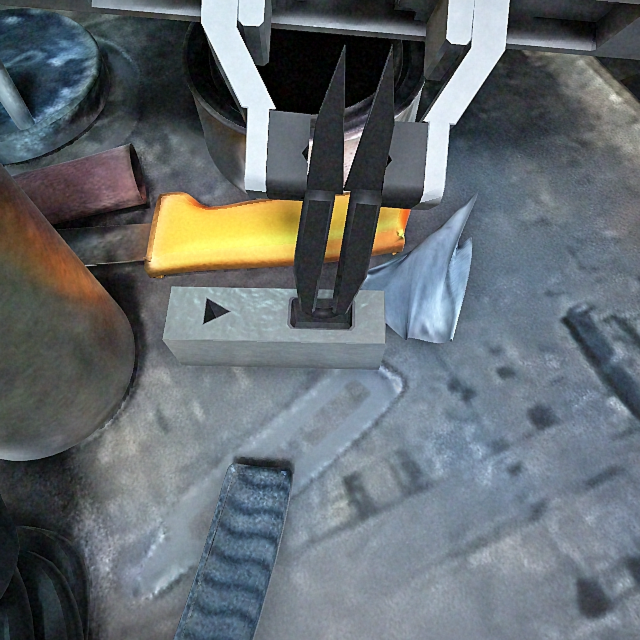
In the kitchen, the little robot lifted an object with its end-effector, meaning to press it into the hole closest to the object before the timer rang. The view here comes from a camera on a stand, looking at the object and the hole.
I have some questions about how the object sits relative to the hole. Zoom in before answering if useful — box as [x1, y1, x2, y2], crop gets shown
[220, 160, 420, 360]
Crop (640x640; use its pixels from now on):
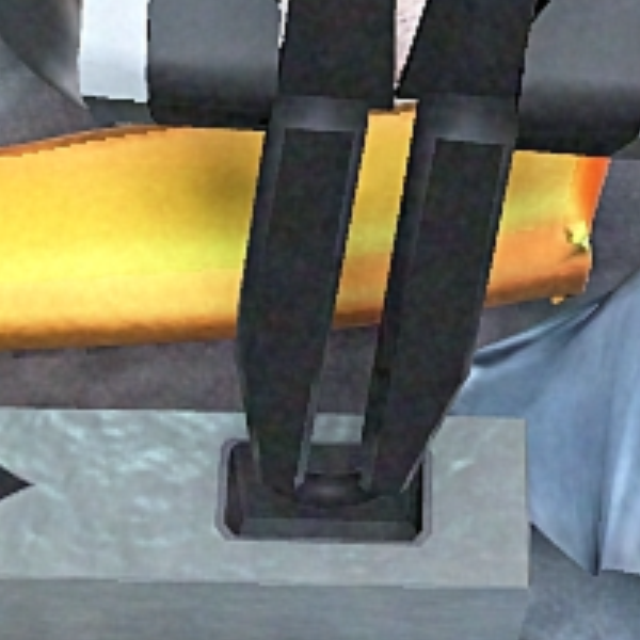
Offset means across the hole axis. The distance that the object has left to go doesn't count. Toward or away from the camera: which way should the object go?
Away from the camera
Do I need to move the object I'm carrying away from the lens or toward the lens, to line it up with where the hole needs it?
I need to move it away from the lens.
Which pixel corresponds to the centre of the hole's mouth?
(325, 491)
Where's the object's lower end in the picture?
(326, 498)
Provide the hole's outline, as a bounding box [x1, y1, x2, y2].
[223, 442, 423, 541]
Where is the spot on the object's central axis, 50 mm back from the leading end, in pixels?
(370, 245)
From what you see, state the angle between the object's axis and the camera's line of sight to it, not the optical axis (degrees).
26°
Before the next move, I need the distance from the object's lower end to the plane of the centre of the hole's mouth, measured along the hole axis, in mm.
2.9 mm
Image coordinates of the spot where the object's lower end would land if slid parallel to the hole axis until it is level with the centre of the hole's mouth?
(326, 509)
